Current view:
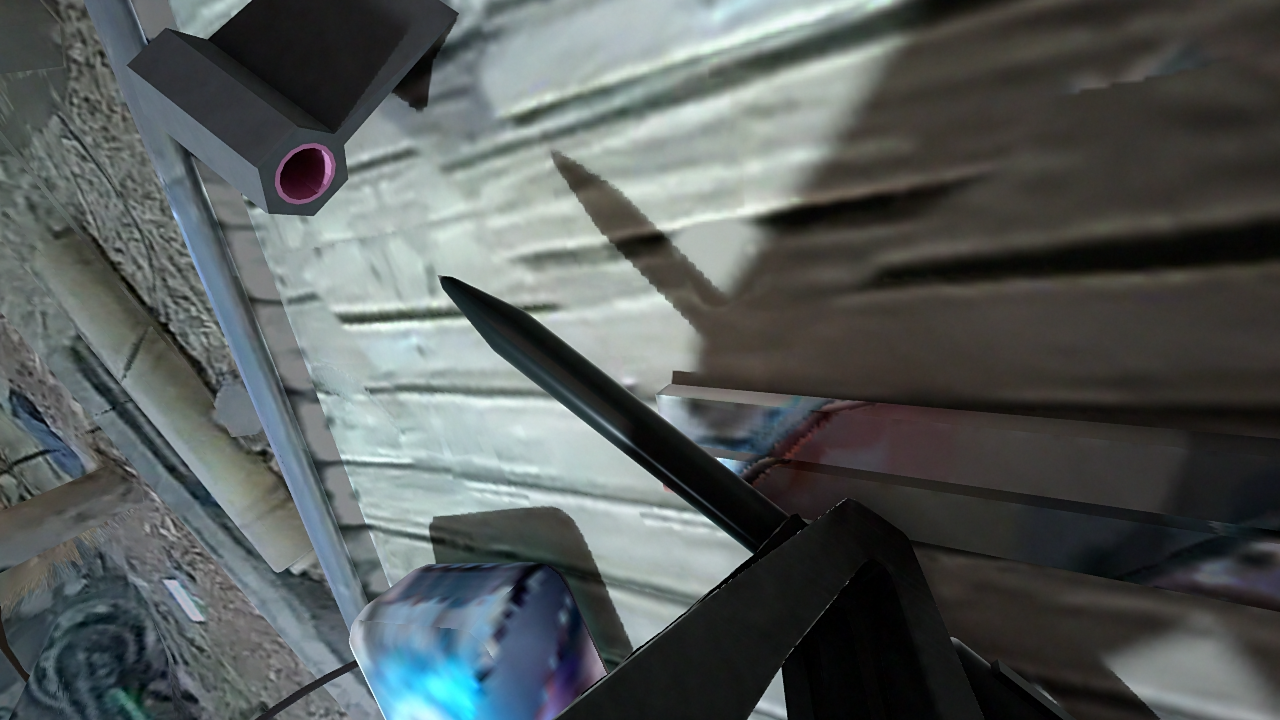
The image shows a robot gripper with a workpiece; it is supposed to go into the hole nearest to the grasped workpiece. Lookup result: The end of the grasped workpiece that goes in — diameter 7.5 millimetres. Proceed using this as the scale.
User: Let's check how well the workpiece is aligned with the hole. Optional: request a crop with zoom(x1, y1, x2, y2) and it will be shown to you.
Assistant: zoom(110, 10, 590, 490)
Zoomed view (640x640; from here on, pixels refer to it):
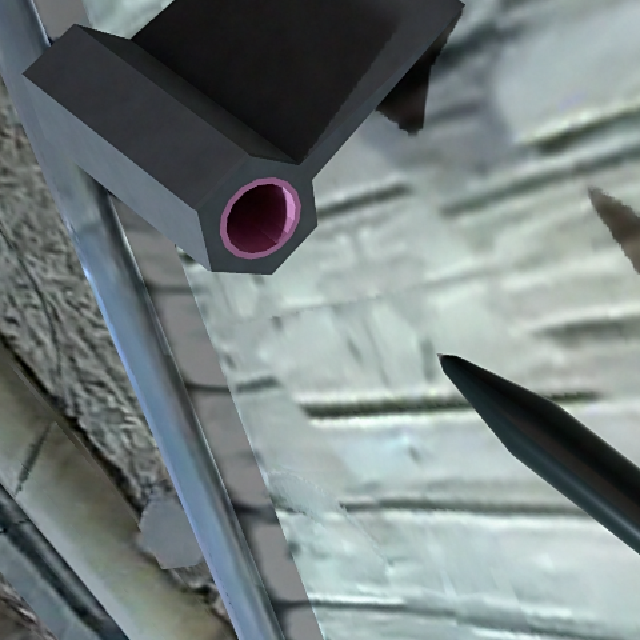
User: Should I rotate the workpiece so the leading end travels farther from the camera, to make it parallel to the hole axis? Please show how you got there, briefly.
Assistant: Leading end at (436, 353)
20 mm back along its center line: (575, 461)
If it were straight, that would be at (568, 454)
The difference has a component of 12.4 px farther from the camera
At about 3.44 px/mm, that's 12.4 / 3.44 = 3.6 mm
Its tail end leans asin(3.6 / 20) = 10° that way, so its leading end points closer to the camera
Final answer: Yes
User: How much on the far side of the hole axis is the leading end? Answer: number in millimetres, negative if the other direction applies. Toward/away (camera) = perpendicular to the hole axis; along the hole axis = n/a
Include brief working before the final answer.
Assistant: Leading end at (436, 353), hole at (261, 219)
Gap along the axis ≈ 29.6 mm
Pushed straight in, it lands at (264, 220)
Its miss has a component of 2.6 px farther from the camera
Scale that way ≈ 6.52 px/mm
Offset = 2.6 / 6.52 = 0.4 mm
Final answer: 0.4
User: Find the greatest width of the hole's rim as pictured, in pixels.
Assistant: 77
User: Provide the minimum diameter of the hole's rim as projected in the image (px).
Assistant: 60
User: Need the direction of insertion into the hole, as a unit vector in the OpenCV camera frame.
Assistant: [-0.78, -0.57, 0.26]
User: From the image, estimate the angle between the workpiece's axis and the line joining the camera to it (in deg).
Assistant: 68
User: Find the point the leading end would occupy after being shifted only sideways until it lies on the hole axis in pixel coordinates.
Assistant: (434, 352)
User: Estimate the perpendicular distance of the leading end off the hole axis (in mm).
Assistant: 0.4
